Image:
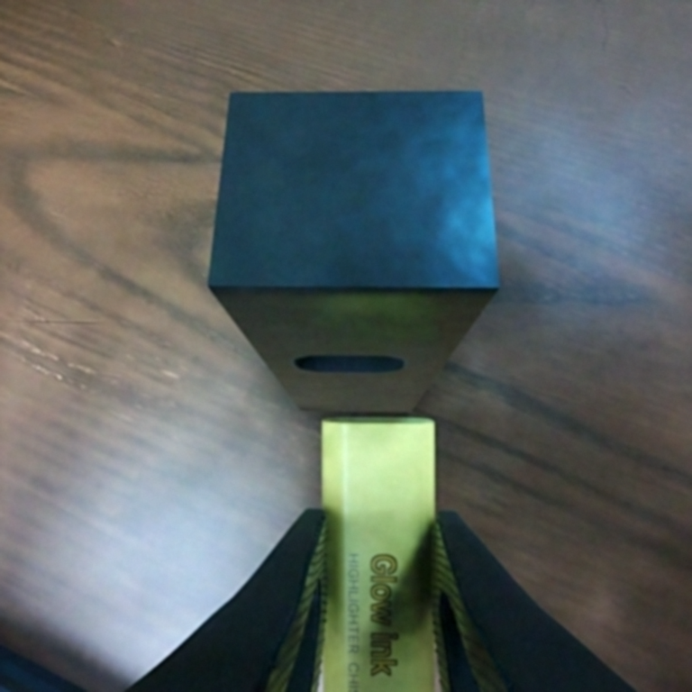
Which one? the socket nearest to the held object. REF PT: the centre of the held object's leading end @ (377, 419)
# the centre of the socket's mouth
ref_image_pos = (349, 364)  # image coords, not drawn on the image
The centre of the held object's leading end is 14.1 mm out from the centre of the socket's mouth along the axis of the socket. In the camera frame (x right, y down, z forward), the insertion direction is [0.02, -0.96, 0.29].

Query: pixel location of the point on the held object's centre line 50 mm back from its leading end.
(378, 659)
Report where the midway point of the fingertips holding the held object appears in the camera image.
(378, 533)
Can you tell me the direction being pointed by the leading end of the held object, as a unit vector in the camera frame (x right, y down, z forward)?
[0.00, -1.00, 0.07]
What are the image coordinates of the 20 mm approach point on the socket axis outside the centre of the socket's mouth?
(347, 449)
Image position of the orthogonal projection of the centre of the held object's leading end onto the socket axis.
(348, 423)
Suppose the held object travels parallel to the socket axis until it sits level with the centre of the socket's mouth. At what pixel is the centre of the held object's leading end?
(377, 357)
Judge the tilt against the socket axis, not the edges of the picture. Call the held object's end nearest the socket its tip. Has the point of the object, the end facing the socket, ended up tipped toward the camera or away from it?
Toward the camera
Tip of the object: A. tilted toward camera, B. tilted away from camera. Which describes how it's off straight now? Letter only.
A
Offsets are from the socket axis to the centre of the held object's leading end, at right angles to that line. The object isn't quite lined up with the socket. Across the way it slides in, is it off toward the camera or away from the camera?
toward
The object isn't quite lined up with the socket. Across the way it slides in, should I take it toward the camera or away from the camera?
away
